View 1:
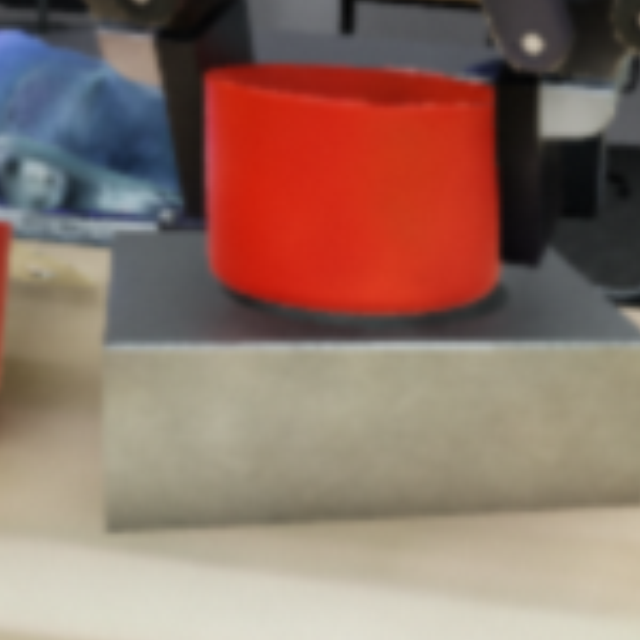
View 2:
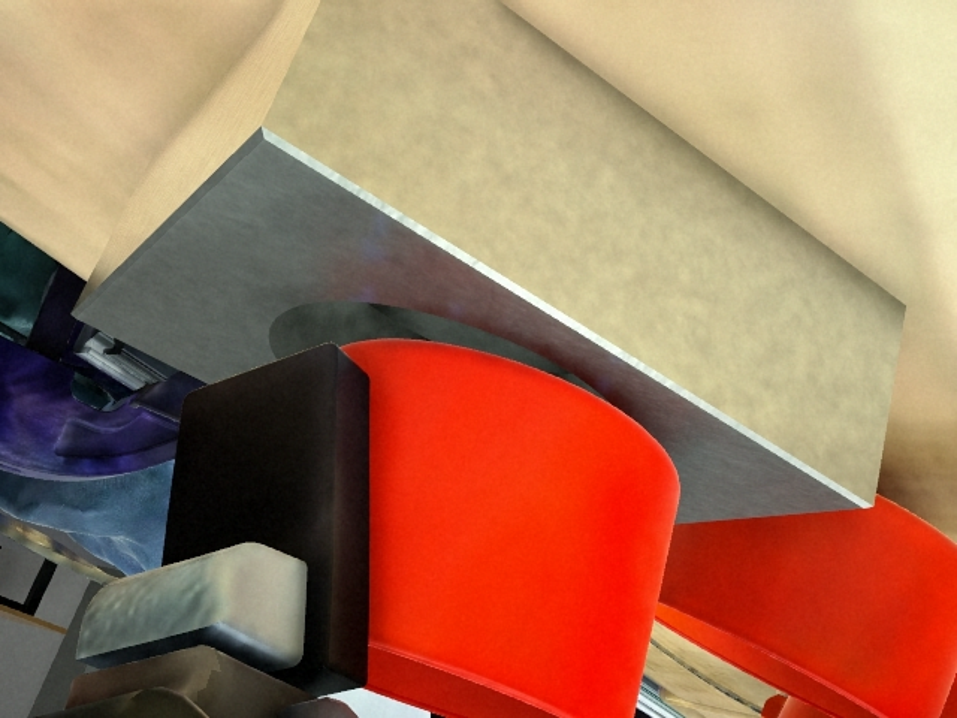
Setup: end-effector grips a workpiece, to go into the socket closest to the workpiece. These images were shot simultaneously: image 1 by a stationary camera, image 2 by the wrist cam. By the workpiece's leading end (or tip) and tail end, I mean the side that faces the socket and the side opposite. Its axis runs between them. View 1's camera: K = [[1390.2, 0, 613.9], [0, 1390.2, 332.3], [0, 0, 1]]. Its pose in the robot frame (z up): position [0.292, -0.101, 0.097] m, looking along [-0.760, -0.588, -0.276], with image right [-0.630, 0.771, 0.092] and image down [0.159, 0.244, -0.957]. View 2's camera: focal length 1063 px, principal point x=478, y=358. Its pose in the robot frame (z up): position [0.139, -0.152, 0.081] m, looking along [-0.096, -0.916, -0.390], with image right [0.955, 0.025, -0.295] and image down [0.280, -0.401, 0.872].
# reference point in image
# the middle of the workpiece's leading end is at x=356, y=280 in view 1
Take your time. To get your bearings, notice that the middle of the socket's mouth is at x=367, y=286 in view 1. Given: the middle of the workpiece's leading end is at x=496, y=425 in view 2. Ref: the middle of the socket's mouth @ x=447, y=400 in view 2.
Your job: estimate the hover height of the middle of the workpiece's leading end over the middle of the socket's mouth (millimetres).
3.5
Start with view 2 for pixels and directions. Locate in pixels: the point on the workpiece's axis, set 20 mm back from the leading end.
x=449, y=567
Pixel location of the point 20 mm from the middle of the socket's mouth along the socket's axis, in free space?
x=401, y=534
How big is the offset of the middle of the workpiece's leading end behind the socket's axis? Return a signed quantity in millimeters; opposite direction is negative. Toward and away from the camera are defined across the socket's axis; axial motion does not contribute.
-6.5
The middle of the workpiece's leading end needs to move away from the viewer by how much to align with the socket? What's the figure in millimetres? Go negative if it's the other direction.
6.5
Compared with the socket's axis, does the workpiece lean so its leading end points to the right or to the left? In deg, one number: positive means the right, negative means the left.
1
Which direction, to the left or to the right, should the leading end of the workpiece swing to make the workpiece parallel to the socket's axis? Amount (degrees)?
1° left
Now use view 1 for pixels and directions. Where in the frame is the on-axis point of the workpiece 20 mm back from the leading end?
x=361, y=170
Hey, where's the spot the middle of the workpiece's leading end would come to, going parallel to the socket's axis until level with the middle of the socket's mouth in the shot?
x=355, y=299
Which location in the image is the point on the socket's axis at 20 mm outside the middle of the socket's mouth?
x=372, y=180
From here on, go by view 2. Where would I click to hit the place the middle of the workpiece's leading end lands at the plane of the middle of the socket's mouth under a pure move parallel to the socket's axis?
x=503, y=401
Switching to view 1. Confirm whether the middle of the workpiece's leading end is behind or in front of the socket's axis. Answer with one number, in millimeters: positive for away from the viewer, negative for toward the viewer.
-9.6
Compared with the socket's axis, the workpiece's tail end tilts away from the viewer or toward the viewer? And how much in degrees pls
0°
